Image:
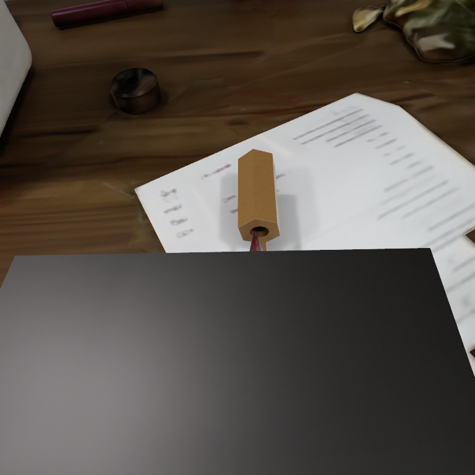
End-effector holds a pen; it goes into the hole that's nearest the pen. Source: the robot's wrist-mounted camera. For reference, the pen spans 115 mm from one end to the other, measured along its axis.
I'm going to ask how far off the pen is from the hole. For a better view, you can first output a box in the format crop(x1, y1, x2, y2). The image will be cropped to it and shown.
crop(200, 180, 300, 280)
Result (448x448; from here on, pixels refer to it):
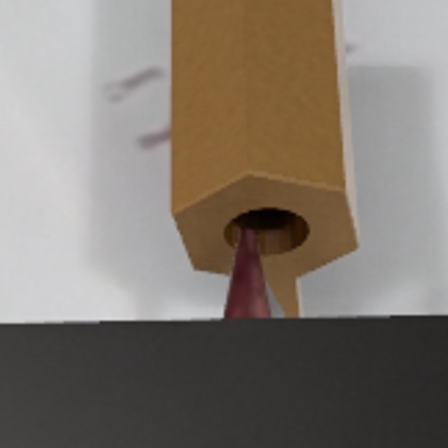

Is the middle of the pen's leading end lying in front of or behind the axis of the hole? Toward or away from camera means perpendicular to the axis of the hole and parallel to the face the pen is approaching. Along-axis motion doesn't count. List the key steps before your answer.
Leading end at (246, 228), hole at (266, 232)
Gap along the axis ≈ 2.5 mm
Pushed straight in, it lands at (246, 212)
Its miss has a component of 21.1 px toward the viewer
Scale that way ≈ 4.79 px/mm
Offset = 21.1 / 4.79 = 4.4 mm
Answer: In front
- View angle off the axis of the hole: 55°
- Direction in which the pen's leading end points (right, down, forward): [0.02, -0.86, 0.51]
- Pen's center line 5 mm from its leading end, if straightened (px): (247, 263)
